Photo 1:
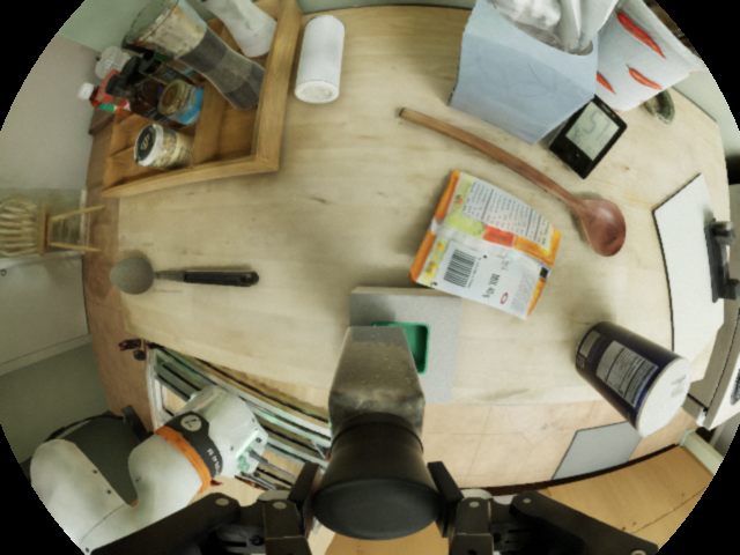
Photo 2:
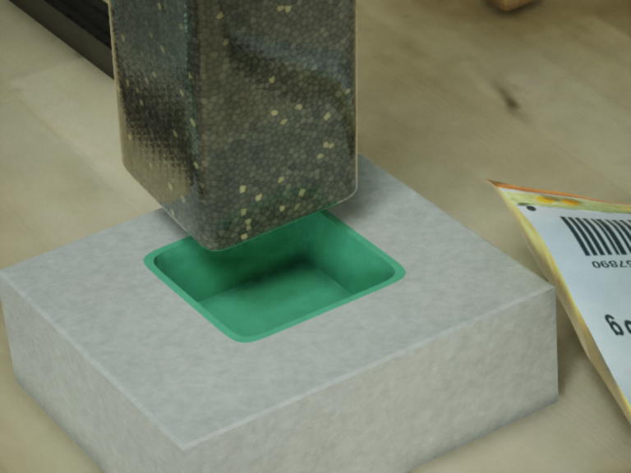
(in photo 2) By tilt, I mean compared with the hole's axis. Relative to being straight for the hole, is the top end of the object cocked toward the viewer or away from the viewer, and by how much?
Toward the viewer, 7°
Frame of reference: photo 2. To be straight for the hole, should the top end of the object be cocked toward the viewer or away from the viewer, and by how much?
Away from the viewer, 7°
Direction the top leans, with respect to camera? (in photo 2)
Toward the camera.
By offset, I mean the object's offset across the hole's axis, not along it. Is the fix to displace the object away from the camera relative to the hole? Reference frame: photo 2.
No
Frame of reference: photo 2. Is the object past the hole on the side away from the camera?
Yes
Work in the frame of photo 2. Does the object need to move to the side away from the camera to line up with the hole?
No
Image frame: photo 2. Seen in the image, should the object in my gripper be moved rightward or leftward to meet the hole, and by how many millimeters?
Rightward, 7.0 mm
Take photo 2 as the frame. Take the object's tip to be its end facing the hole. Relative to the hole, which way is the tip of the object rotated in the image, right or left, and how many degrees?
Left, 3 degrees
